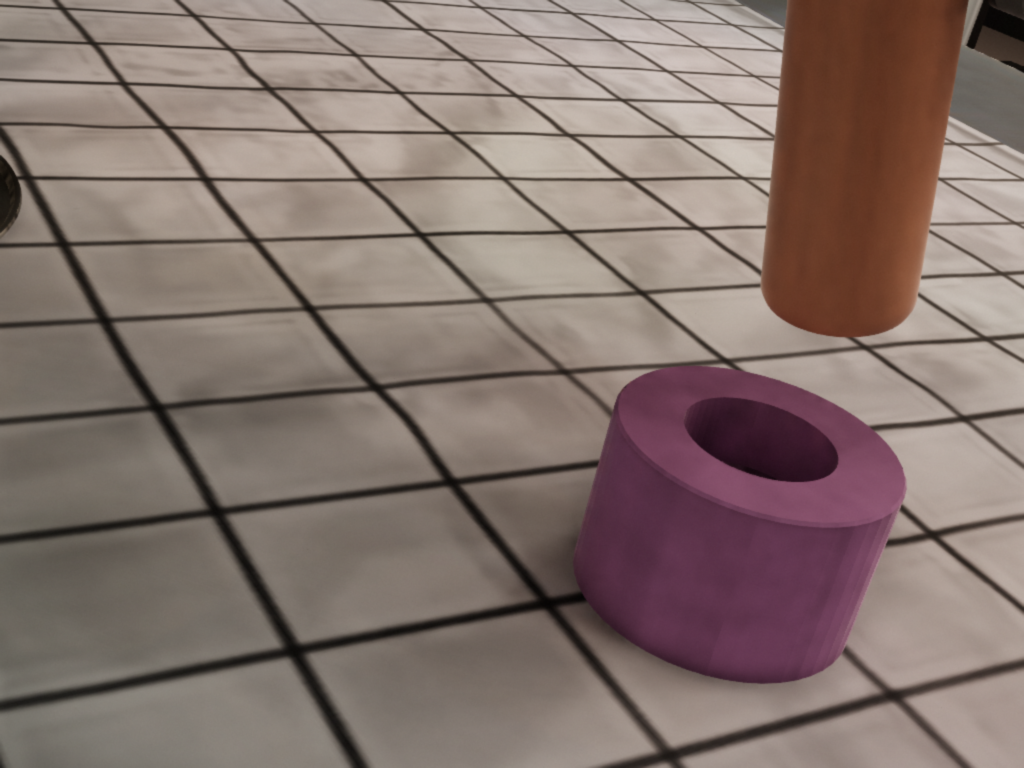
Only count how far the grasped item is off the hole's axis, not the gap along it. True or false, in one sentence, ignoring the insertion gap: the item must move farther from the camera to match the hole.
False, it must not move farther from the camera.
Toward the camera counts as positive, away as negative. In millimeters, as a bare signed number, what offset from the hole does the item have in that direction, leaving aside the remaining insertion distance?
-7.3
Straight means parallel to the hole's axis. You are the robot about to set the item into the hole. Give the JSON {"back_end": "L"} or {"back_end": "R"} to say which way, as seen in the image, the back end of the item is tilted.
{"back_end": "L"}
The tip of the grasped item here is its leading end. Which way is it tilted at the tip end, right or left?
right
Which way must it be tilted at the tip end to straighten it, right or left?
left
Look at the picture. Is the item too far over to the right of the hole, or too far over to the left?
right
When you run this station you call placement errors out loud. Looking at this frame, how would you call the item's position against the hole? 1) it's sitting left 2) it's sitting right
2
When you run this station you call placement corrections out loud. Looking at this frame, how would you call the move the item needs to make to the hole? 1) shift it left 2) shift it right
1
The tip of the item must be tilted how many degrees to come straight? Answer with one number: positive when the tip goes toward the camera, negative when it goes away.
+12°
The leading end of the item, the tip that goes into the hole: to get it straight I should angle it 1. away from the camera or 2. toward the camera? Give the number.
2
